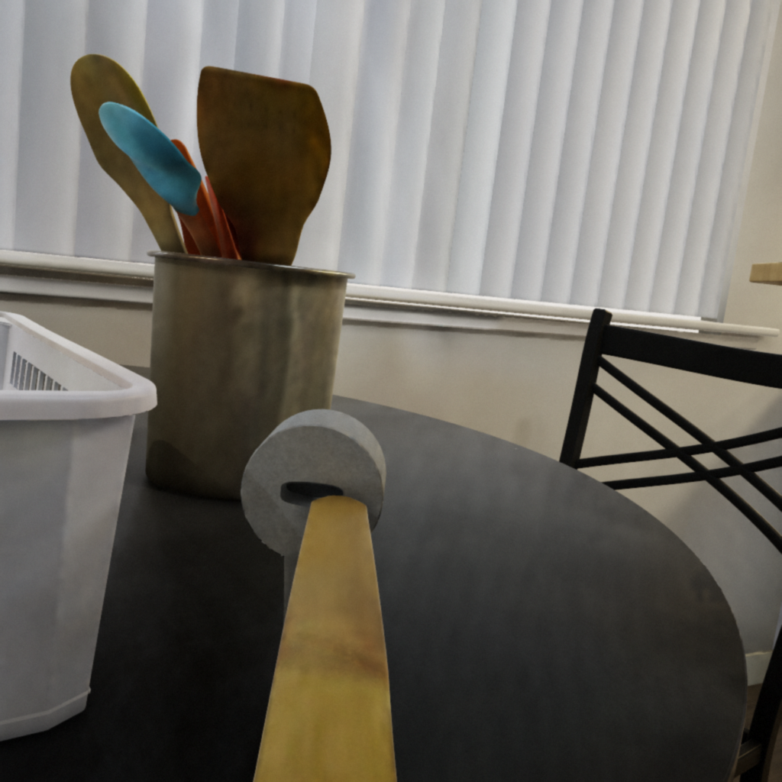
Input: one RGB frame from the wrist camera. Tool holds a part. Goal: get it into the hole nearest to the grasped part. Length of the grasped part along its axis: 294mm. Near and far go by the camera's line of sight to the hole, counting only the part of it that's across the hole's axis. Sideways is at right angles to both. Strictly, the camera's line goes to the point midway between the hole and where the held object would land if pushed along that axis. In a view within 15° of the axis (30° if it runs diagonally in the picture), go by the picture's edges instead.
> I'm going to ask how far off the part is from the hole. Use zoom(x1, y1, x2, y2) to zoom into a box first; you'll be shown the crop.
zoom(230, 410, 450, 630)
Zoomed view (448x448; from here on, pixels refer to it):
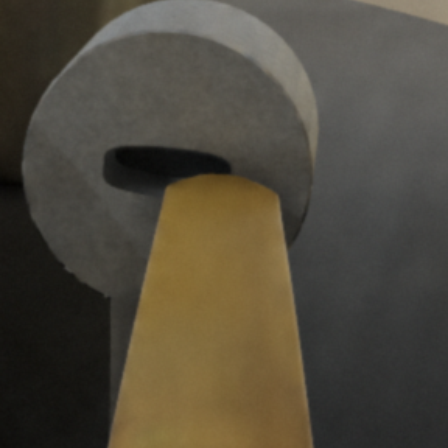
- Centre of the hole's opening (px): [166, 172]
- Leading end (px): [221, 190]
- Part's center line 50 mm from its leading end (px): [215, 291]
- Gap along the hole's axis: 1.9 mm
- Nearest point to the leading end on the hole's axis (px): [165, 175]
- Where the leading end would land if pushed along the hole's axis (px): [222, 187]

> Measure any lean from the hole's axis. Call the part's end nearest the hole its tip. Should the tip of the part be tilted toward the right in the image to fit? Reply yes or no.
yes

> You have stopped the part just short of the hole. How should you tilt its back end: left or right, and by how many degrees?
Left, 4°
